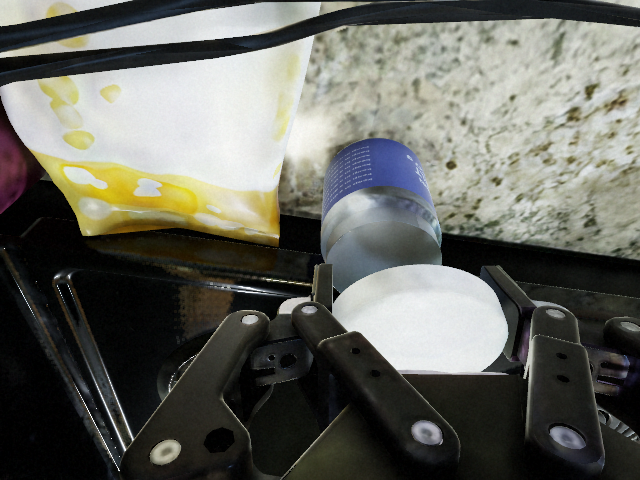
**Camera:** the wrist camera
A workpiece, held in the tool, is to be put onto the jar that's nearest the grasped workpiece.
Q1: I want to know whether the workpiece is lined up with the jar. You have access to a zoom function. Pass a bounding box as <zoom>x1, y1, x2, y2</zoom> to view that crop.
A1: <zoom>250, 80, 600, 430</zoom>
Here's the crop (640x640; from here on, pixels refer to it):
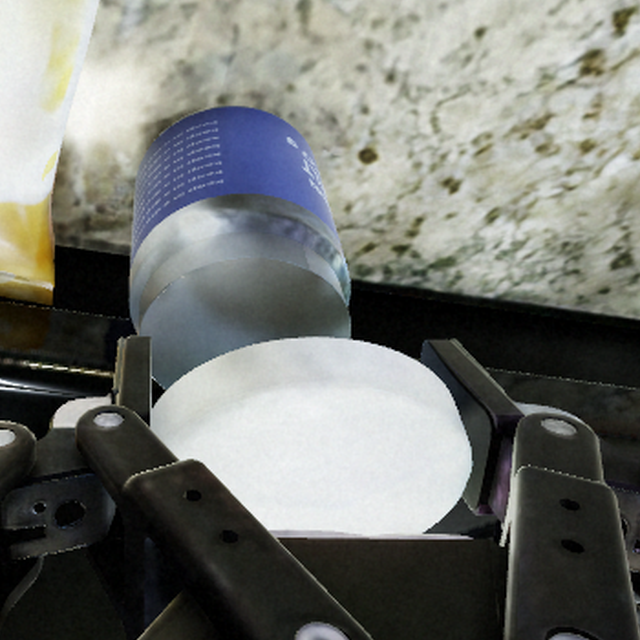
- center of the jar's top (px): (243, 342)
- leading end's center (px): (295, 445)
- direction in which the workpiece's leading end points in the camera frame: [0.03, -0.66, 0.75]
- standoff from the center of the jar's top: 44.3 mm
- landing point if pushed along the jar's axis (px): (269, 308)
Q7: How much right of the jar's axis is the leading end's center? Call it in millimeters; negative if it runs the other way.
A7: 8.3
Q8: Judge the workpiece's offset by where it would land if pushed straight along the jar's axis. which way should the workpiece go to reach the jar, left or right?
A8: left
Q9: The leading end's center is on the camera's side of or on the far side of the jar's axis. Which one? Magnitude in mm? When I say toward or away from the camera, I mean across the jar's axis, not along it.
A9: 11.4 mm to the camera's side
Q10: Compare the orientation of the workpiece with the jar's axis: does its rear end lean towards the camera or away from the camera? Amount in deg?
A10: 1° away
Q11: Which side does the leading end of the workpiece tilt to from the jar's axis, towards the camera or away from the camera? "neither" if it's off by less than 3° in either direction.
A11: neither
